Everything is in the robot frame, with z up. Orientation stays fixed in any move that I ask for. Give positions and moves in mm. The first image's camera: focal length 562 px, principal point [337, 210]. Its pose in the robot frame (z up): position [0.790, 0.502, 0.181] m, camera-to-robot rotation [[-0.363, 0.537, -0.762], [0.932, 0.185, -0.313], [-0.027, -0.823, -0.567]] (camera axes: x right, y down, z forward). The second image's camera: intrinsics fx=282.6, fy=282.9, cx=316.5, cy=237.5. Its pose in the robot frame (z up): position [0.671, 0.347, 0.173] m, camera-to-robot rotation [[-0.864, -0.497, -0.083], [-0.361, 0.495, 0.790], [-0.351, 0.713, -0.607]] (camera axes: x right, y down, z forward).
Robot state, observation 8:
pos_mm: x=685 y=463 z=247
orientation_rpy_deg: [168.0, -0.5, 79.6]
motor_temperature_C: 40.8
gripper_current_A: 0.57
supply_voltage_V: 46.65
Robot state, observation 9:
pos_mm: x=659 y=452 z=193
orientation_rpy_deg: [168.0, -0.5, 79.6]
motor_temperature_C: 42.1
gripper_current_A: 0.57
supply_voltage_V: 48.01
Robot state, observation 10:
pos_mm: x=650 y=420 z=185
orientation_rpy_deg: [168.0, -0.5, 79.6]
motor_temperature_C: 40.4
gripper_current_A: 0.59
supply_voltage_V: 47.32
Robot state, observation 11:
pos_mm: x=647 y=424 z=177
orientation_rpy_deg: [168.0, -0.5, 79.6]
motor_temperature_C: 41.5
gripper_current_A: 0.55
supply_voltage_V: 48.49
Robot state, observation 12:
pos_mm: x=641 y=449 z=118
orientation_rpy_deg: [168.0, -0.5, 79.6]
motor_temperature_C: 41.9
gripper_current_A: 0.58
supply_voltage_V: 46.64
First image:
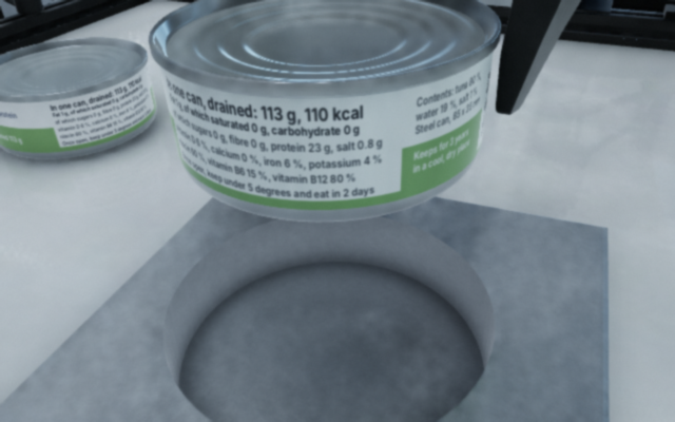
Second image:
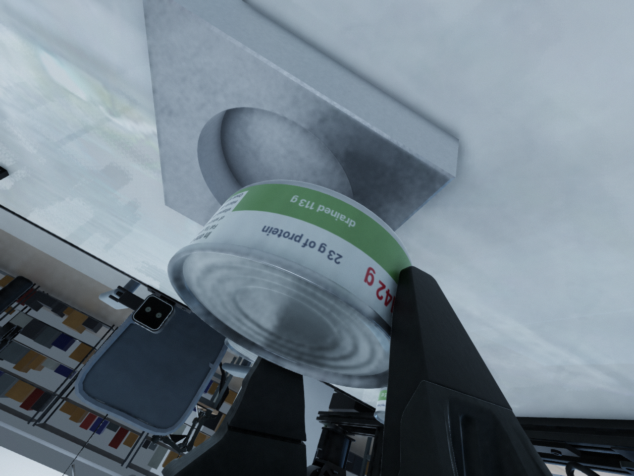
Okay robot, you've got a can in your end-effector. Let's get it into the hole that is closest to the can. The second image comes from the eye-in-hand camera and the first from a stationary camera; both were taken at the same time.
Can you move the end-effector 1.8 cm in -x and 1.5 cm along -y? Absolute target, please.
x=623 y=434 z=118
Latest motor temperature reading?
41.9 C
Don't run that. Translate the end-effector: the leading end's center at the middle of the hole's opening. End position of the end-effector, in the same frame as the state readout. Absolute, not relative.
x=673 y=460 z=88
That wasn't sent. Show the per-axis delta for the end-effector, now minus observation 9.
x=-18 y=-3 z=-75
